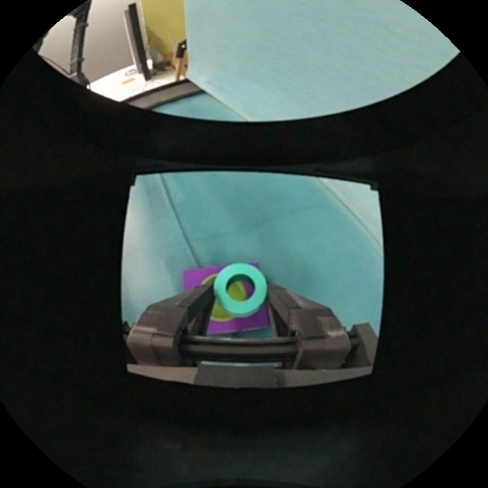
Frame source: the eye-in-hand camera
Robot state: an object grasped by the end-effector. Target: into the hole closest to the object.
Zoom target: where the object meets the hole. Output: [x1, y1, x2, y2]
[160, 230, 320, 390]
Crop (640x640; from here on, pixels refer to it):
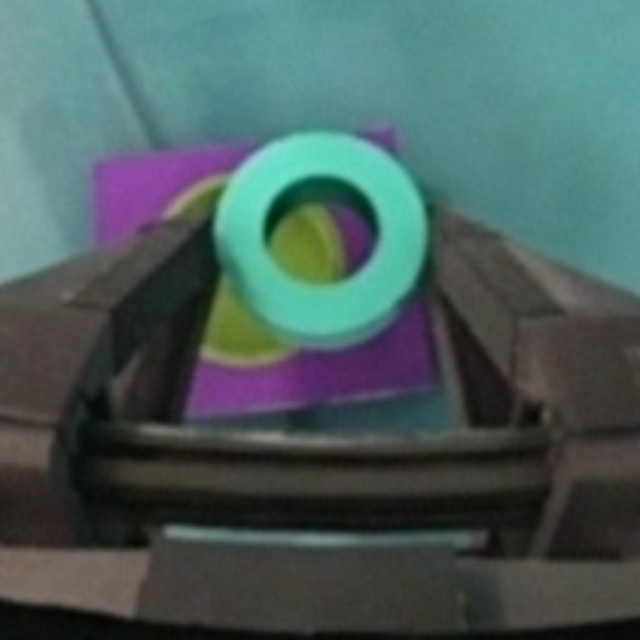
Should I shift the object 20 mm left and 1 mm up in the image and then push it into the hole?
Not yet. Tilt the object's back end 4° down in the image, pivoting on its leading end. Then make that move, and push it straight in.
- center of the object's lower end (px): [321, 254]
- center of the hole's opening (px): [244, 266]
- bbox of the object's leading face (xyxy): [226, 166, 417, 349]
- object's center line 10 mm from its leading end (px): [321, 241]
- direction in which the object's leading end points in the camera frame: [-0.01, 0.50, 0.86]
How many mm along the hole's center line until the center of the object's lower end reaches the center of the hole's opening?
Hard to tell when looking along the axis: probably 10 to 31 mm. A side view would settle it.
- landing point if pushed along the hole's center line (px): [322, 272]
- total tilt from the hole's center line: 4°
